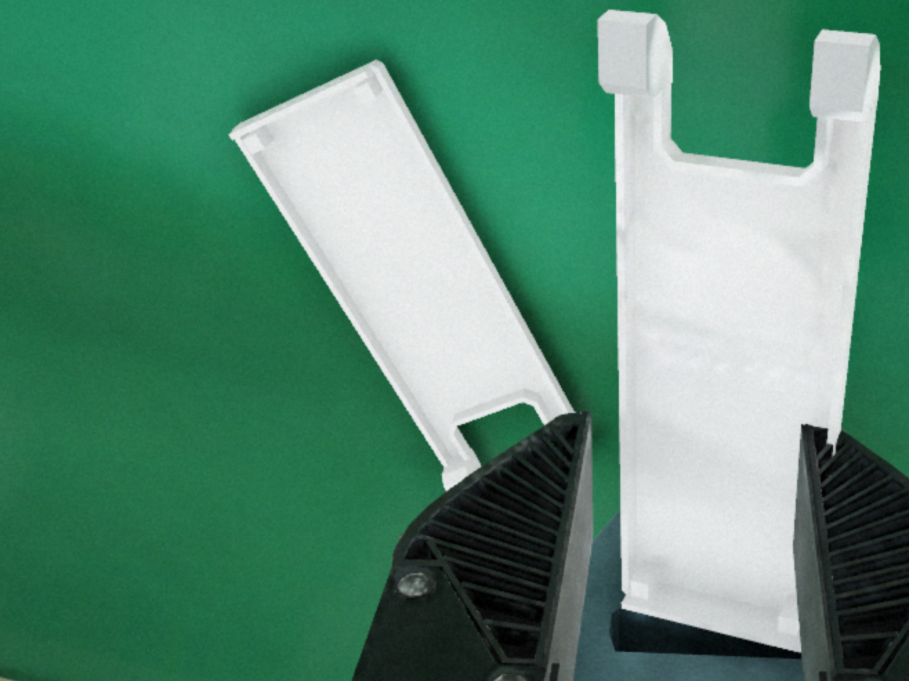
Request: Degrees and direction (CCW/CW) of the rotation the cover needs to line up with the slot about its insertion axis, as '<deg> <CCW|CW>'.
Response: 17 CCW
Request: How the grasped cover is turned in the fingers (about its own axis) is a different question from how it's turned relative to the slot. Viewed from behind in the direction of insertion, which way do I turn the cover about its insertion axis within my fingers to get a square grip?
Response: Anticlockwise
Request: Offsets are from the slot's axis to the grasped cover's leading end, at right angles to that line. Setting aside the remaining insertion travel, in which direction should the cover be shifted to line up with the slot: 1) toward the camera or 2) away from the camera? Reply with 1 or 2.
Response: 1
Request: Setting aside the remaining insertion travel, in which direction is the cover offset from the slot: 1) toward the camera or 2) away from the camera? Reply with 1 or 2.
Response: 2
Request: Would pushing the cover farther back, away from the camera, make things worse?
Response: Yes
